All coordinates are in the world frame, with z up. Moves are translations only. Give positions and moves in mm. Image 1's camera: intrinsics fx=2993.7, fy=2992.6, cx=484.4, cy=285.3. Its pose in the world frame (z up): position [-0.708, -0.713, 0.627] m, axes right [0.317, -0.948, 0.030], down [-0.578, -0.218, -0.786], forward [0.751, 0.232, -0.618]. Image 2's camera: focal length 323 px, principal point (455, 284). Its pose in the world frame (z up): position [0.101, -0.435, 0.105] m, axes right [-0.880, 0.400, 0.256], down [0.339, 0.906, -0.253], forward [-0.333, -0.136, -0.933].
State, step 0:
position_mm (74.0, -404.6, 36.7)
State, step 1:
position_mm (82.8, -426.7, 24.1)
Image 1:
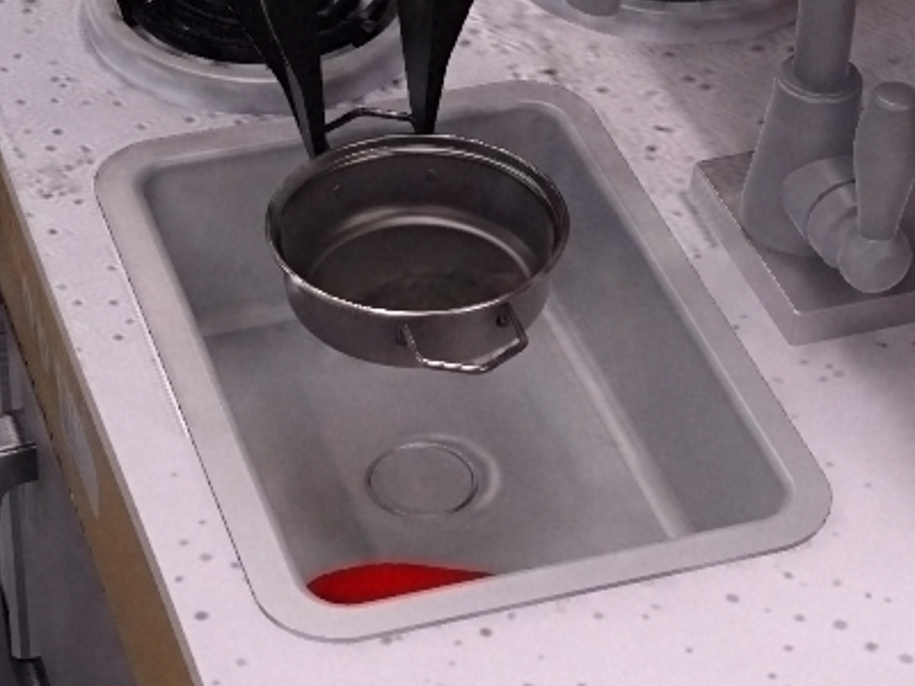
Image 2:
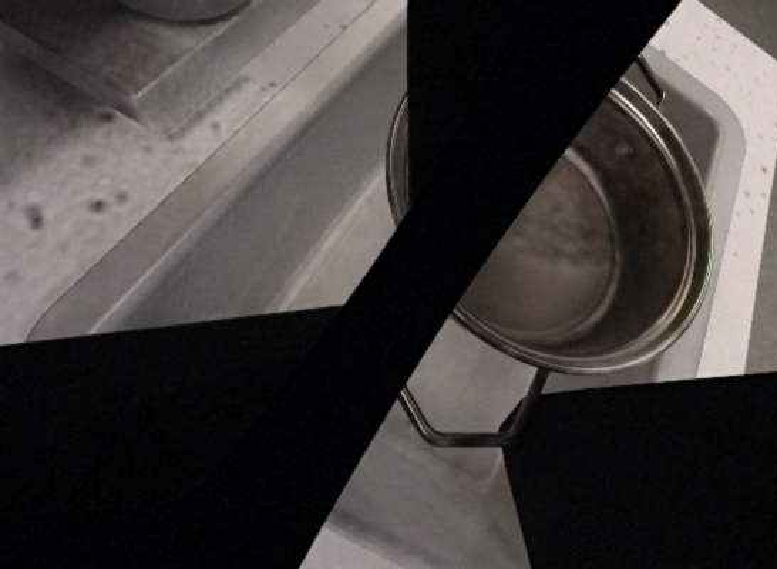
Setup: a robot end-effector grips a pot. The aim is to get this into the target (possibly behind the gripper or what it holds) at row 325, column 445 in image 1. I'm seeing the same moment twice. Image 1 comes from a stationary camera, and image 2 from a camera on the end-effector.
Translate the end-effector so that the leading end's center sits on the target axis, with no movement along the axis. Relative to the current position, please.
(-8.1, -12.7, 0.0)
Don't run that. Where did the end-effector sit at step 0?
(74.0, -404.6, 36.7)
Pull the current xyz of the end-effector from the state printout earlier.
(82.8, -426.7, 24.1)
